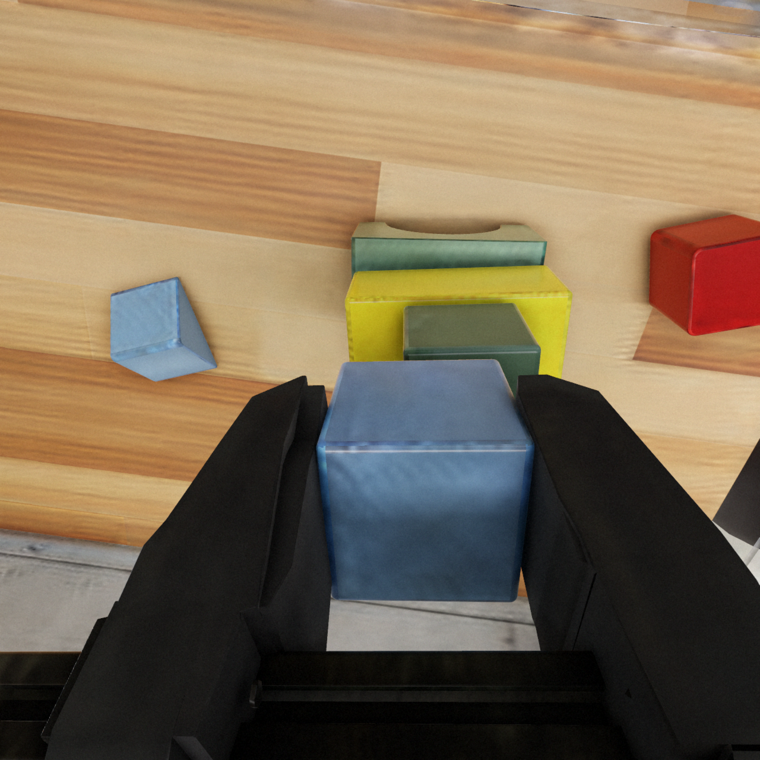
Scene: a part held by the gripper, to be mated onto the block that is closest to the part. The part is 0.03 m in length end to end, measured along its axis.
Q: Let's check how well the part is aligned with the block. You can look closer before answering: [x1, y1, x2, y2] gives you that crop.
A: [150, 190, 600, 640]
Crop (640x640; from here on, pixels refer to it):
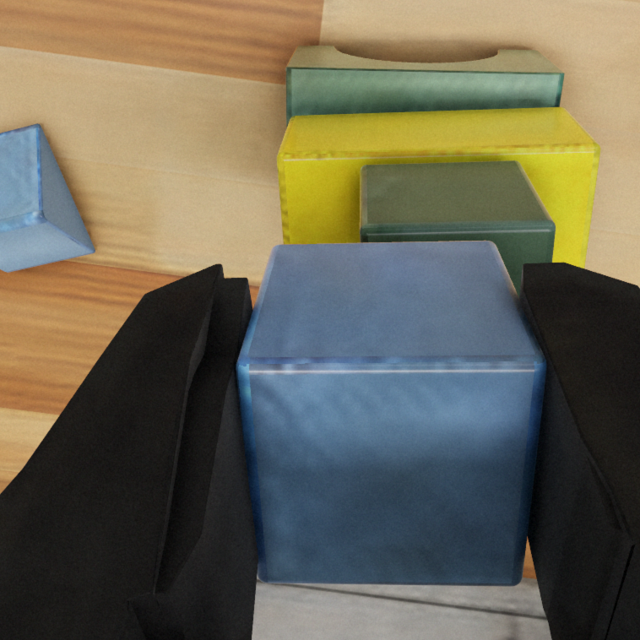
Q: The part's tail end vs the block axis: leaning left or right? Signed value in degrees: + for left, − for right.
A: -1
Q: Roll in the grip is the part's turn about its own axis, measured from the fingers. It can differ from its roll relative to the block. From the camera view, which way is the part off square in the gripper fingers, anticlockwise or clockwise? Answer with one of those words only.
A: clockwise
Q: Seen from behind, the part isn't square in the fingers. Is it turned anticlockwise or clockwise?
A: clockwise
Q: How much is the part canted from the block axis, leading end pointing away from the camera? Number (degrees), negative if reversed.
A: 3
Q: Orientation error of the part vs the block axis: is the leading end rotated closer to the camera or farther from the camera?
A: farther
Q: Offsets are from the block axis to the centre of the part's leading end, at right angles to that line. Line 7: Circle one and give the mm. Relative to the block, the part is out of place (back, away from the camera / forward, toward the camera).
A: Forward, toward the camera, 6 mm
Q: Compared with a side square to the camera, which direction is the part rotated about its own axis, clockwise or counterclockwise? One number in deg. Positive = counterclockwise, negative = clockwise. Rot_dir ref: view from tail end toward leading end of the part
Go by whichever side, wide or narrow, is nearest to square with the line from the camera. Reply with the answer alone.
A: -3
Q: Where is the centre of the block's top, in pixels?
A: (454, 310)
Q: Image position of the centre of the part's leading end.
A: (382, 335)
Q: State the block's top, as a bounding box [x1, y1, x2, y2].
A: [358, 222, 559, 388]
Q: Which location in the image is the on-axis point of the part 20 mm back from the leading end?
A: (387, 423)
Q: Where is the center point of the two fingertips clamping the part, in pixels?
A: (384, 345)
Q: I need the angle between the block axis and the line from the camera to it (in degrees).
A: 31
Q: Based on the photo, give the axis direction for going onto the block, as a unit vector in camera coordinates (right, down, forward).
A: [0.05, -0.46, 0.89]
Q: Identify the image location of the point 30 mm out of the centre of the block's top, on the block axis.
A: (481, 437)
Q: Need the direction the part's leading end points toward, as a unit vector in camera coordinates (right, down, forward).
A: [0.04, -0.41, 0.91]
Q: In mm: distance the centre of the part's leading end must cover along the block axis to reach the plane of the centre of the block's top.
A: 14 mm
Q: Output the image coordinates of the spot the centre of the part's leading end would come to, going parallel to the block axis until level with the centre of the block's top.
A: (380, 287)
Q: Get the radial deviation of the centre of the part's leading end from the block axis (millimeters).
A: 12
